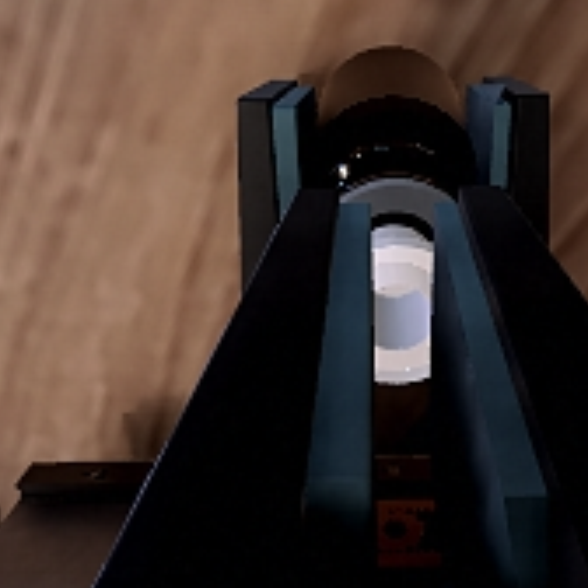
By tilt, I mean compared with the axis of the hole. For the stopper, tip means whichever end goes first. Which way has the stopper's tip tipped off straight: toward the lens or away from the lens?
Away from the lens, by 4°.

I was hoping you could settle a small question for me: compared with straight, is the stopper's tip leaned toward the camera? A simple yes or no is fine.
No
